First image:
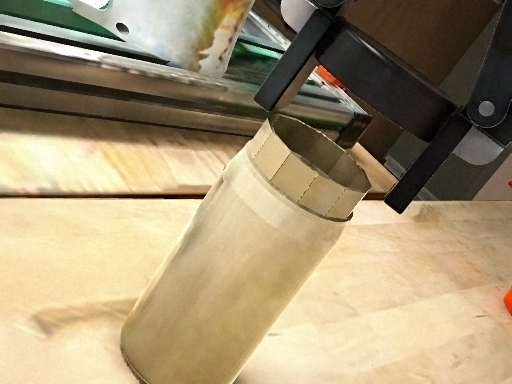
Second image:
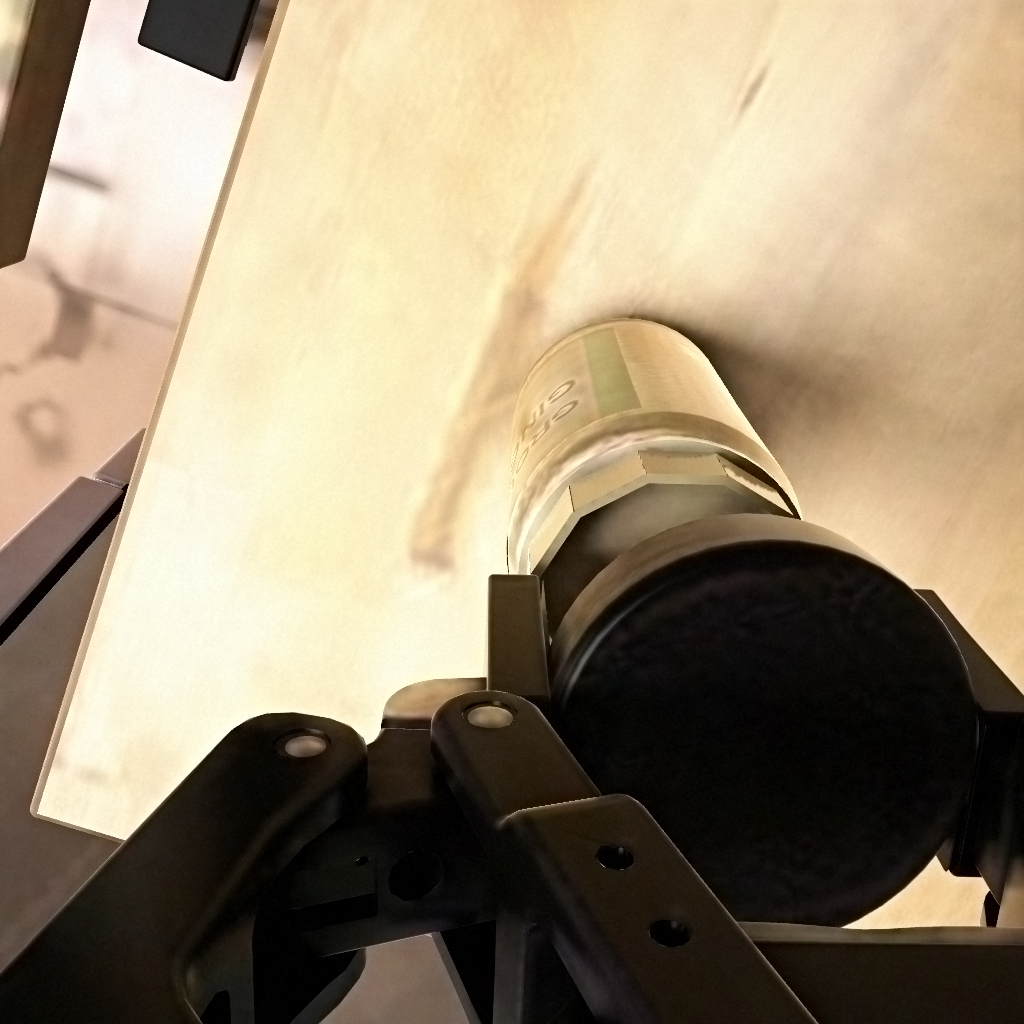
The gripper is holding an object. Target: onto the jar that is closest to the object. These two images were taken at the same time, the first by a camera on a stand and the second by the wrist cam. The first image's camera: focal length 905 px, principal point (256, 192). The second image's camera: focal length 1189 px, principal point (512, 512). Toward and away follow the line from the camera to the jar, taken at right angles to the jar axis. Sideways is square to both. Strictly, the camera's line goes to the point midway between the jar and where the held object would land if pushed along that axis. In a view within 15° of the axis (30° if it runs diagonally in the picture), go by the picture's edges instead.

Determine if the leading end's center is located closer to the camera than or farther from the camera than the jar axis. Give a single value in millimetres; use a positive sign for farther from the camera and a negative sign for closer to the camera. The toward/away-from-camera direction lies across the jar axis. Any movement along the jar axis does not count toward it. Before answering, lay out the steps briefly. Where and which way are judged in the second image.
The second image: leading end at (735, 705), jar at (674, 614)
The first image: leading end at (372, 100), jar at (319, 152)
Let g be the gap along the axis, d the offset away from the second image's camera, and s the offset to the right in the second image
s ≈ 3.5 mm
In the second image it looks 12.7 mm out along the axis: 0.44 g + 0.9 d - 0.02 s = 12.7
In the first image it looks 24.1 mm out along the axis: 0.96 g - 0.27 d + 0.08 s = 24.1
Solving: g = 25.3 mm, d = 1.8 mm
Answer: 1.8

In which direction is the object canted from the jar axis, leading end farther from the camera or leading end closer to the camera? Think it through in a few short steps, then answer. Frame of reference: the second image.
If it were straight, the object would be seen about 31° from end-on
It's seen about 24° from end-on
Its back end leans 31 - 24 = 7° closer to the camera, so its leading end points farther from the camera
Answer: farther

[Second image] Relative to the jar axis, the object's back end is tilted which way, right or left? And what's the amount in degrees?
right, 3°
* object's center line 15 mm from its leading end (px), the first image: (400, 63)
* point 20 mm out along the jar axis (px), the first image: (354, 105)
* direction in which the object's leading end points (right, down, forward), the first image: [-0.58, 0.78, 0.24]
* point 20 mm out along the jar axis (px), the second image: (697, 680)
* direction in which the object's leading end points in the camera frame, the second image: [-0.02, -0.21, 0.98]
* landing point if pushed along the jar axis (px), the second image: (702, 617)
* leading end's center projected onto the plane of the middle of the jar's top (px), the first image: (328, 159)

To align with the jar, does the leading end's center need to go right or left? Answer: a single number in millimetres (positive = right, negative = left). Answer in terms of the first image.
-3.9
